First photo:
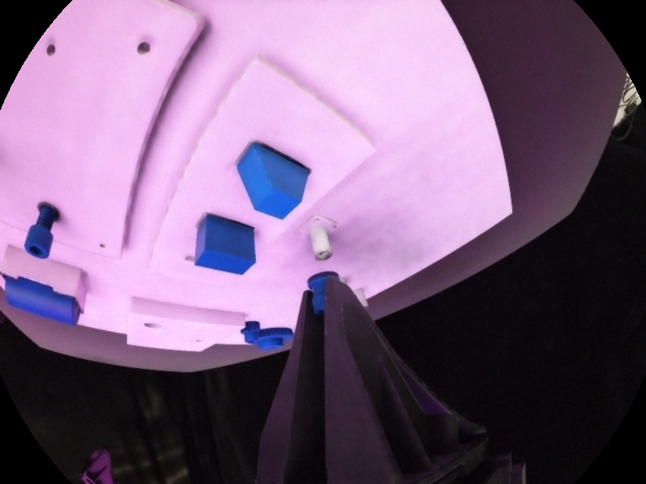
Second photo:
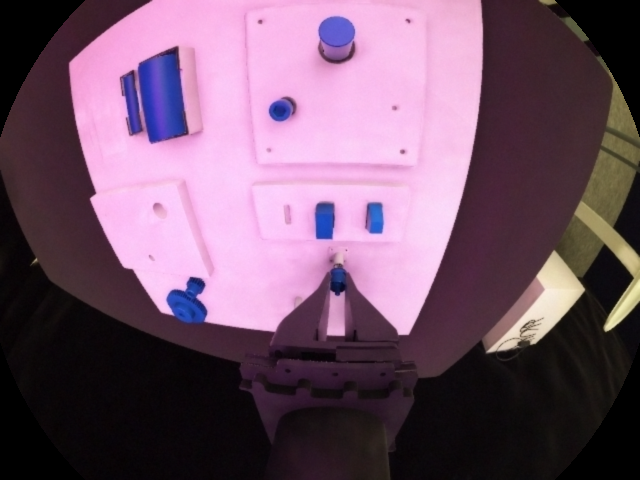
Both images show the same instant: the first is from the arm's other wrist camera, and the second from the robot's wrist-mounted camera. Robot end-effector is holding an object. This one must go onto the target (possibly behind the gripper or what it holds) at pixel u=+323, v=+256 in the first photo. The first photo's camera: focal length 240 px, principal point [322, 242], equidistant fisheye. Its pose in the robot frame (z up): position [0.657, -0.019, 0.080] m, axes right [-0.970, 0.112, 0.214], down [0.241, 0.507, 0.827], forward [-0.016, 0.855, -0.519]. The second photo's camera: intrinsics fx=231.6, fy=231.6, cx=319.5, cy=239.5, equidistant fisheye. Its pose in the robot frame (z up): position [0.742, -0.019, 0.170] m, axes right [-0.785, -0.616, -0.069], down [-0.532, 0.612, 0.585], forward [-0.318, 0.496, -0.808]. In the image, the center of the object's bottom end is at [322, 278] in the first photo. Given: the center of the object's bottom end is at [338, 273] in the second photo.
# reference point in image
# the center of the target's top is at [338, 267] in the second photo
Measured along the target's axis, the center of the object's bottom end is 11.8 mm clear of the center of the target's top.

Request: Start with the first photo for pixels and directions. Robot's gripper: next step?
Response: Shift the object 3 mm right and 3 mm away from the camera. Then slide it straight on.
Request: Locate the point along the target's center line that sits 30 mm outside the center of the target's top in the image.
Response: [339, 317]
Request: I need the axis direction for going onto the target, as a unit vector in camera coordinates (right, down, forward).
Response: [-0.21, -0.83, 0.52]
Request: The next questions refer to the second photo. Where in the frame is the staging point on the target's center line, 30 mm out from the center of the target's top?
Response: [338, 294]
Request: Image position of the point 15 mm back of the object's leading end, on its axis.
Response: [337, 287]
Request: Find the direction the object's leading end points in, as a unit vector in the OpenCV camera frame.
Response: [0.08, -0.59, 0.80]
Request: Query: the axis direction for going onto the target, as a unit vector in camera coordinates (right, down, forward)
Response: [0.07, -0.59, 0.81]
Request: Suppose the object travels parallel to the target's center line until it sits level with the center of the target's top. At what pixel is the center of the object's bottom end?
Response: [338, 263]
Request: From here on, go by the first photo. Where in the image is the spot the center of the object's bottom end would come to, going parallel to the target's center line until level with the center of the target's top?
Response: [317, 254]
